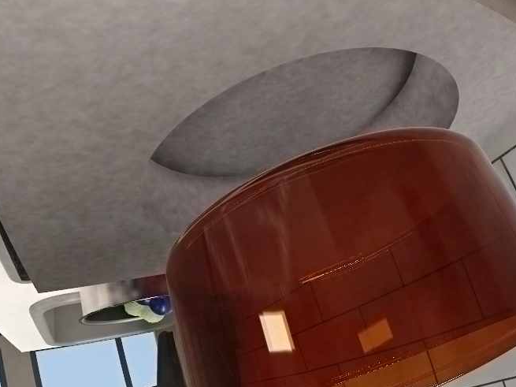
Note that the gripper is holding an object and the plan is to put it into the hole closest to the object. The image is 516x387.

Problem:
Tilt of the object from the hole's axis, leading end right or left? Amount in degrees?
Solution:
1° left
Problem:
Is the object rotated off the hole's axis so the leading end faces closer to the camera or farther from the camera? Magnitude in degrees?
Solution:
3° farther
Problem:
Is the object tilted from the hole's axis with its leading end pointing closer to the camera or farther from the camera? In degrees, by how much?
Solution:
3° farther
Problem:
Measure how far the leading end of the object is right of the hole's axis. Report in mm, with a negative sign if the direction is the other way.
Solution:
-0.3
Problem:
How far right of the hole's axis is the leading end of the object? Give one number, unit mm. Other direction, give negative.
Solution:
-0.3
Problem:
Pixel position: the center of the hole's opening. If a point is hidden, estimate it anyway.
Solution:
(308, 168)
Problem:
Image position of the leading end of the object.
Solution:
(328, 225)
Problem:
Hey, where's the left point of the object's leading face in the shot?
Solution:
(185, 281)
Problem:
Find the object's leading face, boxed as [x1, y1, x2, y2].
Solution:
[167, 120, 473, 286]
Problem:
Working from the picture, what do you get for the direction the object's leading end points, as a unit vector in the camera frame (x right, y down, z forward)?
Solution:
[-0.30, -0.88, 0.37]
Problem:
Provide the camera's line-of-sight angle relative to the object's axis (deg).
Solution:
72
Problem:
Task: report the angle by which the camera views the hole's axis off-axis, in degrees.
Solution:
66
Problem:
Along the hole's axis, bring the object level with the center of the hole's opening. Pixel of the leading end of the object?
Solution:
(307, 169)
